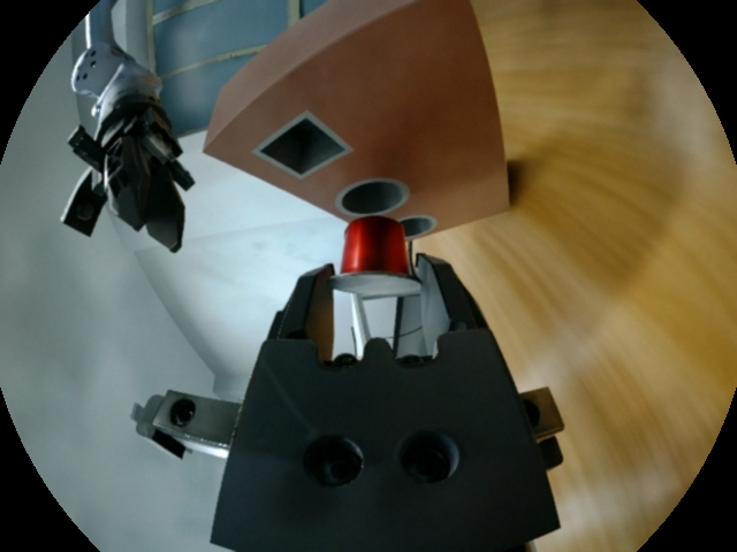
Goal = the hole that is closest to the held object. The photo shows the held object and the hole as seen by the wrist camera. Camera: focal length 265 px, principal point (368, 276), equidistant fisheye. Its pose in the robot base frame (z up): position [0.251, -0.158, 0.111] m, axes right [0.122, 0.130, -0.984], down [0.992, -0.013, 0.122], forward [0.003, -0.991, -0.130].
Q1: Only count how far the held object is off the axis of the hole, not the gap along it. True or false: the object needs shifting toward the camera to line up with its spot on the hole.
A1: False
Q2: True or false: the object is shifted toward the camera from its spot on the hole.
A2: True
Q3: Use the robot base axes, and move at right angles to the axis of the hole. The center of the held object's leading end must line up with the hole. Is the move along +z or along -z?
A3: -z
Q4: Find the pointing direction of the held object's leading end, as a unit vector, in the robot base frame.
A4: [-0.96, -0.22, -0.17]
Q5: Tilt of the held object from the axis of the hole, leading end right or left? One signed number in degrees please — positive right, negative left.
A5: 10
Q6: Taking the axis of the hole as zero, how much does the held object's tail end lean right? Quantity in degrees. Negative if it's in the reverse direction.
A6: -10
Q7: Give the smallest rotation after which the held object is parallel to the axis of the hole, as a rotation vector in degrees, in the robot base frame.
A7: [-2, 9, 1]
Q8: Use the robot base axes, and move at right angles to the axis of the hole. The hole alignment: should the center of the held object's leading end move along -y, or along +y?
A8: -y
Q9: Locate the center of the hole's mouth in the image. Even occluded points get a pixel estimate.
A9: (372, 199)
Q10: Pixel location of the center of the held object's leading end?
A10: (375, 220)
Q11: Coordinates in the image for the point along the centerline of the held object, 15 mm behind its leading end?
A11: (374, 254)
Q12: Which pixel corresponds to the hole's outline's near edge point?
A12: (369, 182)
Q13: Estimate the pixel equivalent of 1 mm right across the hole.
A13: 2.2
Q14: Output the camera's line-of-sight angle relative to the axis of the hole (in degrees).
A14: 60
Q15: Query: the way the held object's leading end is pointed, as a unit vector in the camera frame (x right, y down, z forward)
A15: [0.02, -0.97, 0.24]
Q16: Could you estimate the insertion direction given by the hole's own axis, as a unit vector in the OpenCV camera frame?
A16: [-0.15, -0.96, 0.23]
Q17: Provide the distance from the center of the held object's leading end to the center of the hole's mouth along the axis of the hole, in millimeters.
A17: 12.9
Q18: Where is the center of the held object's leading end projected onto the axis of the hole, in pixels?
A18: (377, 224)
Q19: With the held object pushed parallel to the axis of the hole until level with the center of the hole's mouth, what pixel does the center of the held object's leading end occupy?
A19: (370, 194)
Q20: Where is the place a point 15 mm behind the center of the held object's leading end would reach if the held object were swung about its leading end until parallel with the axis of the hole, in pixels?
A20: (381, 254)
